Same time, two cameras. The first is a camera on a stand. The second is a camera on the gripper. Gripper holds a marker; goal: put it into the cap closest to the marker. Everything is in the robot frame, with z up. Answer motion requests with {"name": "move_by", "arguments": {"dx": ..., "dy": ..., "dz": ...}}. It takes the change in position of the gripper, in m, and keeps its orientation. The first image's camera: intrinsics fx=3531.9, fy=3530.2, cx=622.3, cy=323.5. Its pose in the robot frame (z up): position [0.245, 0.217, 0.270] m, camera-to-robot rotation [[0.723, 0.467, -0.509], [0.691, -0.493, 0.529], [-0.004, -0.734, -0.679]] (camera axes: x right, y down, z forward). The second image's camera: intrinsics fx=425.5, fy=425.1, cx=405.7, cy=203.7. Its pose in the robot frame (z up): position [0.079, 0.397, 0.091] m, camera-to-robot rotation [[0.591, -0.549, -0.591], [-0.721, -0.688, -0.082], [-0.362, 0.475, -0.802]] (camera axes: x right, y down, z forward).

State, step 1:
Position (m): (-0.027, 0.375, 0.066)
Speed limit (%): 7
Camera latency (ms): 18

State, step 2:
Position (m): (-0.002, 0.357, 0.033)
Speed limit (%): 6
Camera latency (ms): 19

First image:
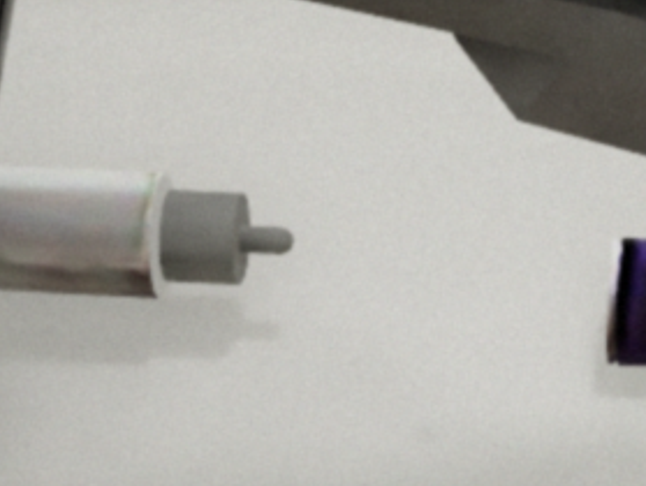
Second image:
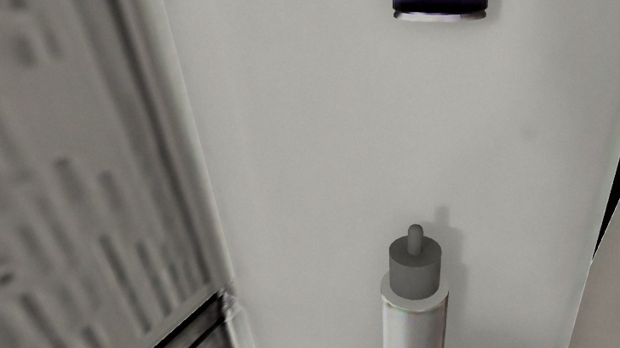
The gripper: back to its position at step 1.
{"name": "move_by", "arguments": {"dx": -0.025, "dy": 0.018, "dz": 0.033}}
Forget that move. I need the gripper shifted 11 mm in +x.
{"name": "move_by", "arguments": {"dx": 0.011, "dy": 0.000, "dz": 0.000}}
